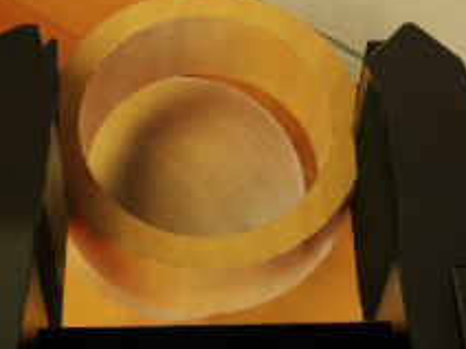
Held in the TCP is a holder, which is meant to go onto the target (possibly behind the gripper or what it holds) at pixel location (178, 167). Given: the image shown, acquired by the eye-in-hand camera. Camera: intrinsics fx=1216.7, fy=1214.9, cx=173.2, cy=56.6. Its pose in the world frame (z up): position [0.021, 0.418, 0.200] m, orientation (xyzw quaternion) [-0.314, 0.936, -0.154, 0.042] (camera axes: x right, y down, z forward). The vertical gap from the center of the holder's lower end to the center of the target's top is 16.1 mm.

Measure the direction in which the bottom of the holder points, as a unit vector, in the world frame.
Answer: [-0.15, 0.18, -0.97]
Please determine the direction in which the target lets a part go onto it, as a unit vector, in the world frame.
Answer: [0.00, 0.00, -1.00]
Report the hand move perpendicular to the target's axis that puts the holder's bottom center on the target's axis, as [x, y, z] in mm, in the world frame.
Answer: [5.2, -1.9, 0.0]
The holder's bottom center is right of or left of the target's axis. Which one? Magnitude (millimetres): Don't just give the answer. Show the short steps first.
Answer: Bottom at (202, 173), target at (178, 167)
Gap along the axis ≈ 16.1 mm
Pushed straight on, it lands at (198, 197)
Its miss has a component of 19.9 px right
Scale that way ≈ 6.57 px/mm
Offset = 19.9 / 6.57 = 3.0 mm
Answer: right, 3.0 mm
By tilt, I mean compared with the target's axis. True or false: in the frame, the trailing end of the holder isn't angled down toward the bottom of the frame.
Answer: True
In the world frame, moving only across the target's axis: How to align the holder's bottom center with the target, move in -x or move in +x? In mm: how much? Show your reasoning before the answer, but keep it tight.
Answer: Move right ≈ -3.0 mm, along [-0.80, -0.60, 0.00]
Move down in the image ≈ -4.6 mm, along [-0.60, 0.80, 0.00]
x: -3.0 × -0.8 + -4.6 × -0.6 = 5.2 mm
Answer: +x, 5.2 mm
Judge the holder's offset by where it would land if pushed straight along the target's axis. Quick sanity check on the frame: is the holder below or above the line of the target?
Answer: Below
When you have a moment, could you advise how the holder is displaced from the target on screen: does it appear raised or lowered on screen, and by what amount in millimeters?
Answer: Lowered, 4.6 mm
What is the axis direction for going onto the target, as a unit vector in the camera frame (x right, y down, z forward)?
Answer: [-0.02, 0.31, 0.95]
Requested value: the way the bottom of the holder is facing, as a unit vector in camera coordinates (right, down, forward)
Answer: [0.00, 0.53, 0.85]
